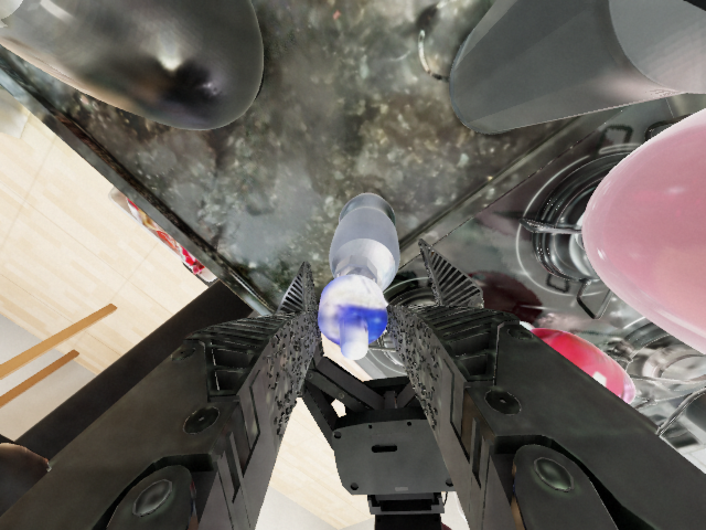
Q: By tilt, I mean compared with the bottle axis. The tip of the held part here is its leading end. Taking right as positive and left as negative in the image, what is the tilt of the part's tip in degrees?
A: -6°
